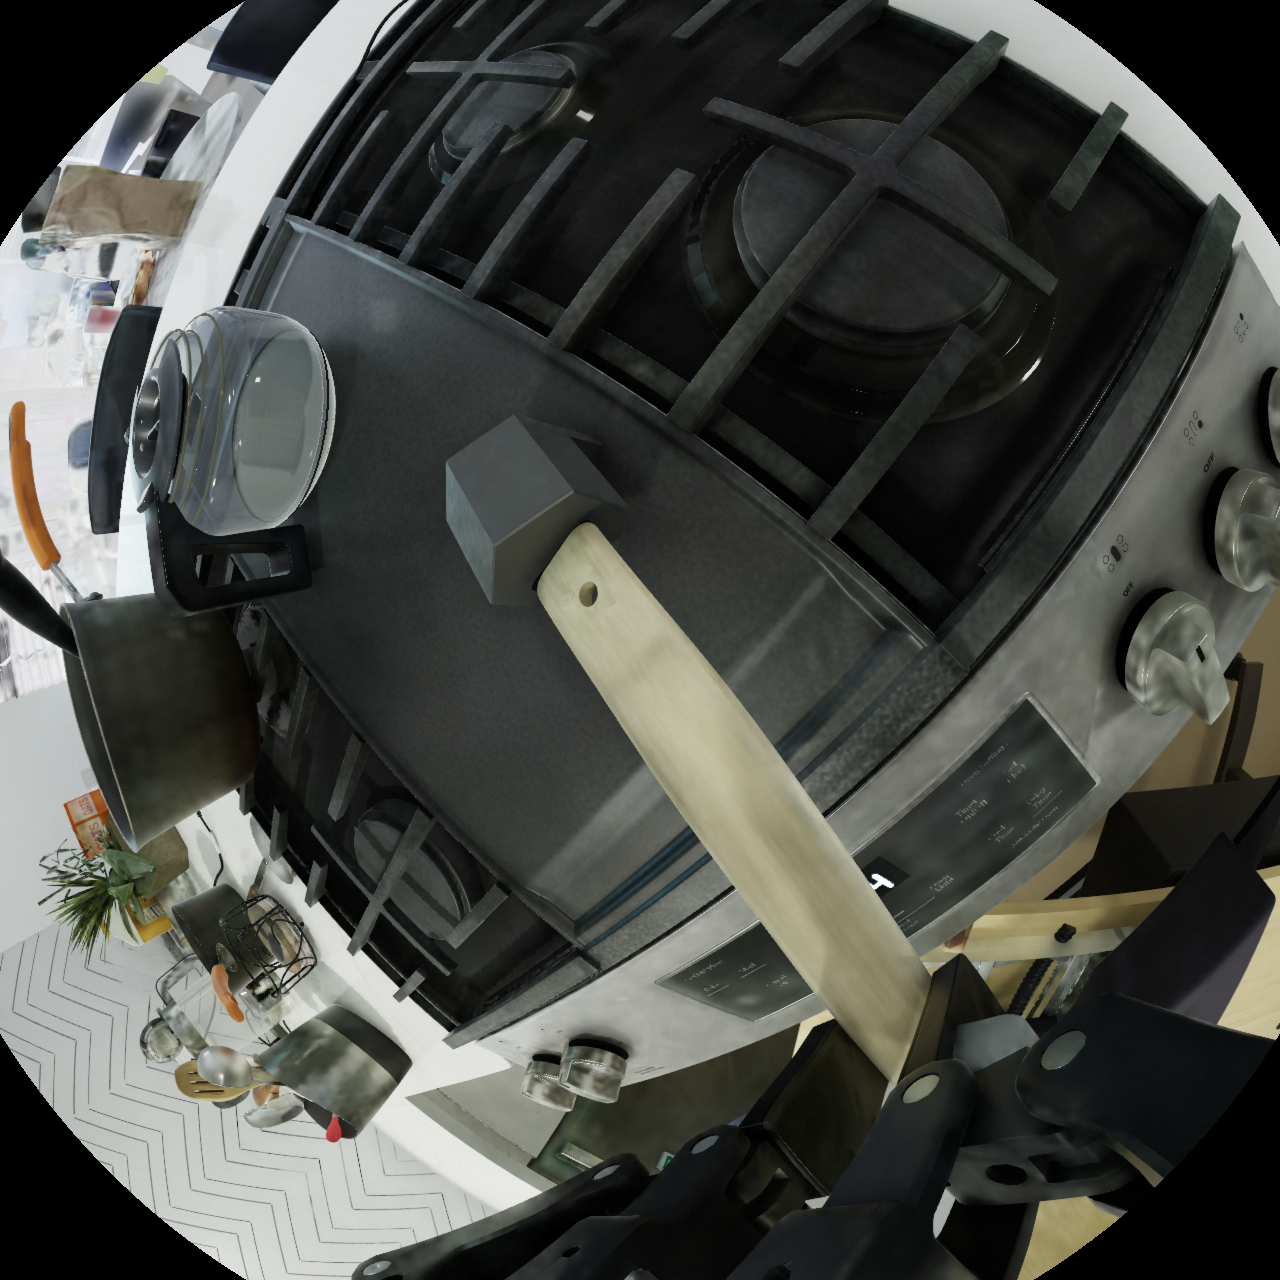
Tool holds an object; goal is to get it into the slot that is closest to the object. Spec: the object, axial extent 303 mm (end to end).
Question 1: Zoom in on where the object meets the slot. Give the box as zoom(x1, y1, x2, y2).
zoom(420, 360, 940, 880)
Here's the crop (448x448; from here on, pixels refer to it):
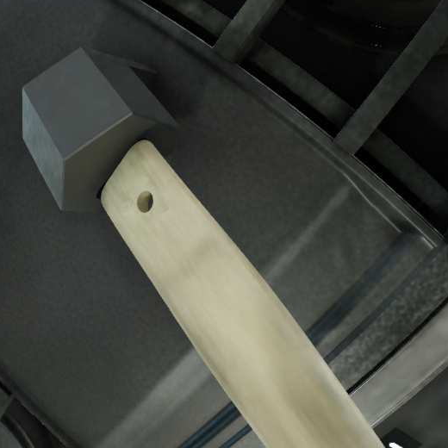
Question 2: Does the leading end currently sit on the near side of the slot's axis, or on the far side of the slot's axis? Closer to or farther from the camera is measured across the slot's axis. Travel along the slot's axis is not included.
near side
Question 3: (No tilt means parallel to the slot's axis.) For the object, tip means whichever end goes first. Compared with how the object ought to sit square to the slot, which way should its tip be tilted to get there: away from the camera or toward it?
Toward it
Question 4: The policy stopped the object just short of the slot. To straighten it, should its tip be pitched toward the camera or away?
Its tip should be pitched toward the camera.
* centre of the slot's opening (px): [121, 169]
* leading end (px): [121, 169]
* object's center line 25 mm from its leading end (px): [160, 223]
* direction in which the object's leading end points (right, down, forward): [-0.52, -0.71, 0.48]
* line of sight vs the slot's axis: 56 deg
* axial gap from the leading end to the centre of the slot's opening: 3.1 mm
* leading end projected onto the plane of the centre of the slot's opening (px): [117, 162]
